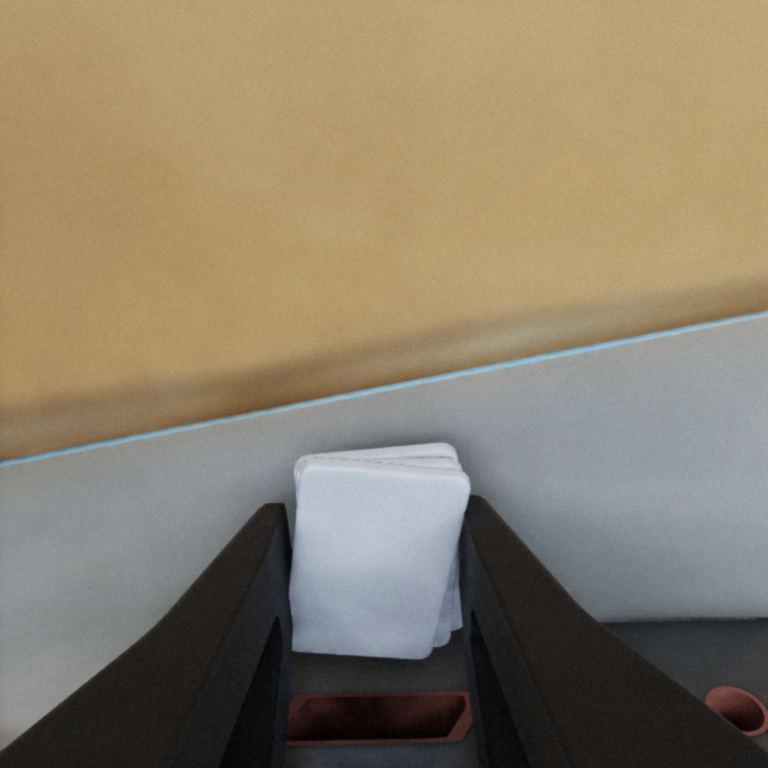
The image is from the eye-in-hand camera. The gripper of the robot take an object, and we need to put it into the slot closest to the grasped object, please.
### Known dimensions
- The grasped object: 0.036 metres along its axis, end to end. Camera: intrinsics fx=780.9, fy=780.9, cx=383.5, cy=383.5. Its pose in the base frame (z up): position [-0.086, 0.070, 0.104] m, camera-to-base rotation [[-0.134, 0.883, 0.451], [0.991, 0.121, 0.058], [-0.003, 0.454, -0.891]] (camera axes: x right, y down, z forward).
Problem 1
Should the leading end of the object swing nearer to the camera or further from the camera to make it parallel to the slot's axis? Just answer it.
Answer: Nearer
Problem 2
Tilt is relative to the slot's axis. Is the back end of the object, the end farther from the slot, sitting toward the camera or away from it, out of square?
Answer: Toward the camera
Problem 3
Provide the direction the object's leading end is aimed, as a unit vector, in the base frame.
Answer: [0.99, 0.12, -0.08]
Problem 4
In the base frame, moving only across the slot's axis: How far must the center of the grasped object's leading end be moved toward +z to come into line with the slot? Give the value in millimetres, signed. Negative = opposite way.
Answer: 5.9
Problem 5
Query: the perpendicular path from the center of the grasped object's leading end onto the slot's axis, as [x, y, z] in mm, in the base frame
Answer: [0.0, -0.2, 5.9]
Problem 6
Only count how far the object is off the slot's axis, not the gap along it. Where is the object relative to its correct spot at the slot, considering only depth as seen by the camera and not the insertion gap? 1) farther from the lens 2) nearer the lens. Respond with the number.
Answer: 1
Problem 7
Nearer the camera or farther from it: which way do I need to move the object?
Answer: Nearer the camera.
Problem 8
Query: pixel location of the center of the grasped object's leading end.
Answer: (377, 646)
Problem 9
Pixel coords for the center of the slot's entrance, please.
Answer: (375, 717)
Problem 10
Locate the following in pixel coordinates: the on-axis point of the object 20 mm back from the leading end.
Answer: (378, 544)
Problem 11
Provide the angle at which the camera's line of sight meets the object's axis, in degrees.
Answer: 40
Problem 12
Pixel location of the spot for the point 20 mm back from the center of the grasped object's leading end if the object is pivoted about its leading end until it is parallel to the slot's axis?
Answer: (378, 536)
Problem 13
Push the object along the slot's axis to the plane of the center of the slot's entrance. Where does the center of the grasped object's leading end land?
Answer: (377, 685)
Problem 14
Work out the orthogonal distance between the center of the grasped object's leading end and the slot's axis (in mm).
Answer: 5.9
